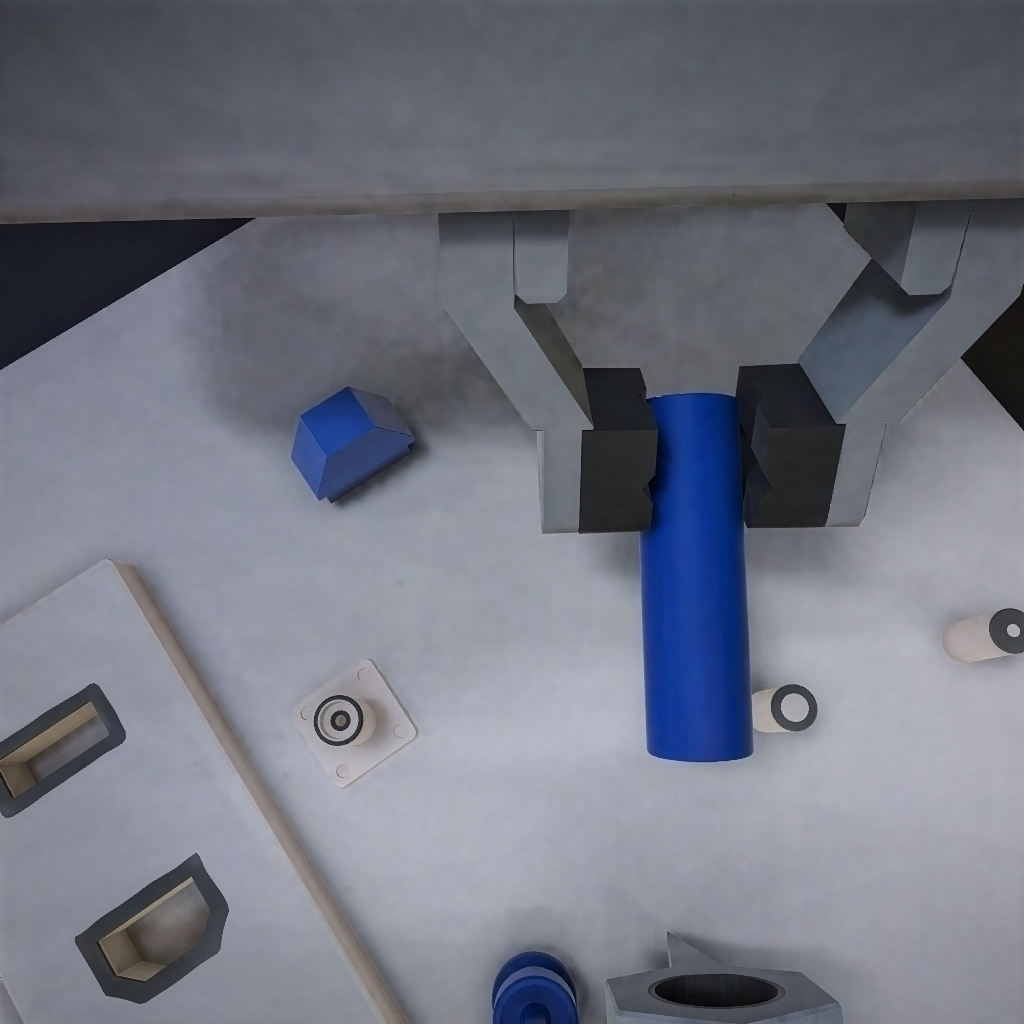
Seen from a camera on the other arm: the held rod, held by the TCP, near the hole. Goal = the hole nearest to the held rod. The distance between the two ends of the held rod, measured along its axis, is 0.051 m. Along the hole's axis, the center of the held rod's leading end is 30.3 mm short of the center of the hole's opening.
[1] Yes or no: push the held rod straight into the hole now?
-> No. Tilt the held rod's back end 2 degrees to the left and 10 degrees away from the viewer, pivoting on its leading end. Move the held rod 2.1 mm away from the viewer. Then push it straight in.
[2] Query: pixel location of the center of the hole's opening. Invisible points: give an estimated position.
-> [715, 989]
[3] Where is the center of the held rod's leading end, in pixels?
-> [699, 755]
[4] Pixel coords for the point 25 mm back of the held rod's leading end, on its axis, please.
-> [693, 575]
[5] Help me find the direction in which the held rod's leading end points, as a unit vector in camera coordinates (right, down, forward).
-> [0.02, 1.00, -0.07]
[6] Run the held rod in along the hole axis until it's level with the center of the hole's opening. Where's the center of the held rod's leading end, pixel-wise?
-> [719, 994]
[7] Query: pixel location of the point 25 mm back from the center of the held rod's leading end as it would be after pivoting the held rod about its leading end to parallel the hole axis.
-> [685, 578]
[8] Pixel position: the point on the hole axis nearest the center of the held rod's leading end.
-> [696, 755]
